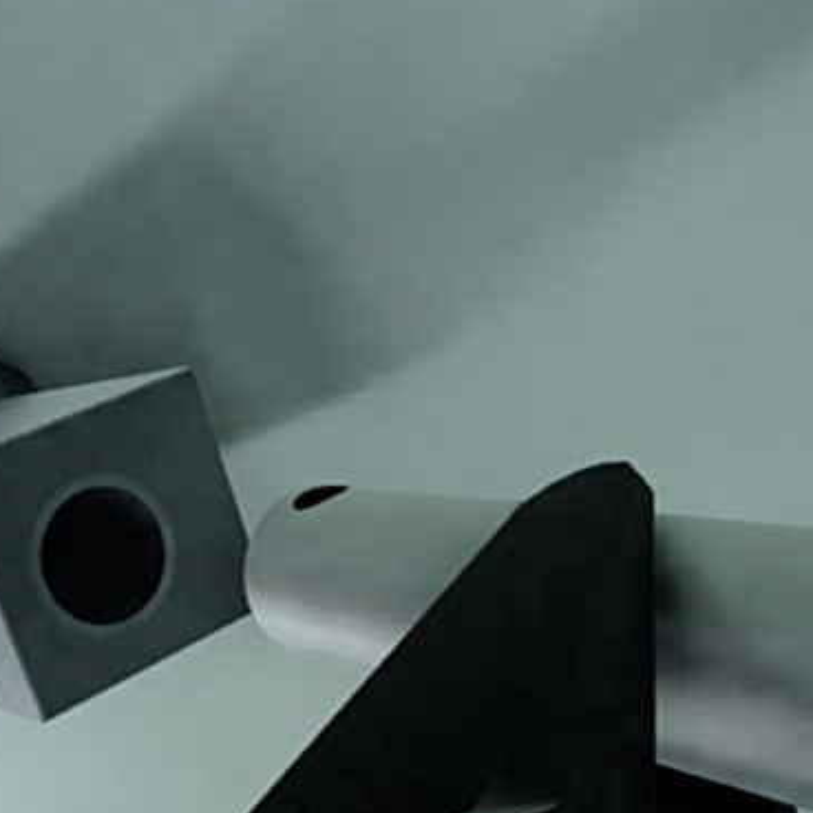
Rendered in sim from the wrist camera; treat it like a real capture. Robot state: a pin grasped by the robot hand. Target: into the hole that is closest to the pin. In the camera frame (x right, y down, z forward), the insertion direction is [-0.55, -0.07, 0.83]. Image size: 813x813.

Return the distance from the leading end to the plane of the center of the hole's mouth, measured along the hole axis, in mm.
35.2 mm
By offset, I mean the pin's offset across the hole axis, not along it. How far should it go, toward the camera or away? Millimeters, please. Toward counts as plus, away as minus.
+0.7 mm
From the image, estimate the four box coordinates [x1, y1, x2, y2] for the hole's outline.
[40, 486, 164, 625]
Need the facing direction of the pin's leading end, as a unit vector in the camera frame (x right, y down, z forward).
[-0.49, -0.13, 0.86]
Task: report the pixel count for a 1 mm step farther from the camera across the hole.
8.8
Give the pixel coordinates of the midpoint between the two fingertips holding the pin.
(636, 552)
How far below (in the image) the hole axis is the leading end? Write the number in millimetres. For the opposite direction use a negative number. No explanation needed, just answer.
-0.1
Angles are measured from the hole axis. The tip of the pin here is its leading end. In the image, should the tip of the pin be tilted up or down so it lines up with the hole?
down
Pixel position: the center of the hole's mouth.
(104, 555)
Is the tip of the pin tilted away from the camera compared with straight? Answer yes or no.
yes
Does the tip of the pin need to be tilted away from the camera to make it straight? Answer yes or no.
no
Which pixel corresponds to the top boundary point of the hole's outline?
(109, 486)
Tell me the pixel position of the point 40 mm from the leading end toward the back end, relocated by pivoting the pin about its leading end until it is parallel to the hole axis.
(759, 598)
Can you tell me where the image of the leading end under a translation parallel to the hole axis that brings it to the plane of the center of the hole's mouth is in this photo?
(111, 554)
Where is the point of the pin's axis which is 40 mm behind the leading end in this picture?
(718, 648)
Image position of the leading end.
(316, 568)
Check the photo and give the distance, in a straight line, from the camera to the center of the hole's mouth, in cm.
13.3 cm
